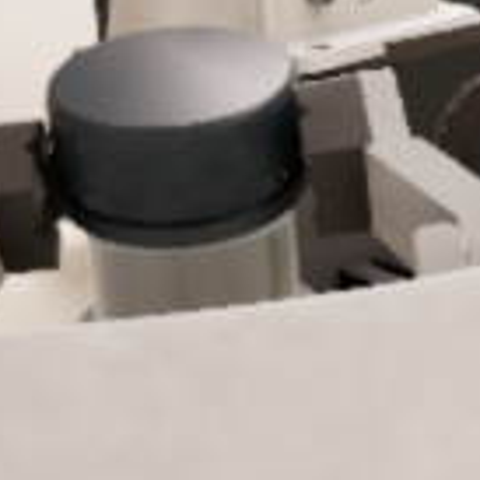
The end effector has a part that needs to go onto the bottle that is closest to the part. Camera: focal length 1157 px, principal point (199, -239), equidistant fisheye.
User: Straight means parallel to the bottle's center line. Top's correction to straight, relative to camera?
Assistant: 15° away from the camera.
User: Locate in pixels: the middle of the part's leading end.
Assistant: (182, 181)
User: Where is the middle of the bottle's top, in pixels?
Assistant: (188, 219)
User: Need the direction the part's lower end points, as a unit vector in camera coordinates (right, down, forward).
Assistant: [0.09, 0.98, 0.16]
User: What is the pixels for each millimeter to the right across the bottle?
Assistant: 6.4
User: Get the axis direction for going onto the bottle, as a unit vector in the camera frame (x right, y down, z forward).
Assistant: [0.10, 0.99, -0.10]
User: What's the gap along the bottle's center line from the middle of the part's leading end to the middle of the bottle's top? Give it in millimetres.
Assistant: 6 mm
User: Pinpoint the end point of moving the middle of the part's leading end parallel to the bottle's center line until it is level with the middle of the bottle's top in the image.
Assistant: (186, 219)
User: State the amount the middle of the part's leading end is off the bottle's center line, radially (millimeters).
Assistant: 0 mm
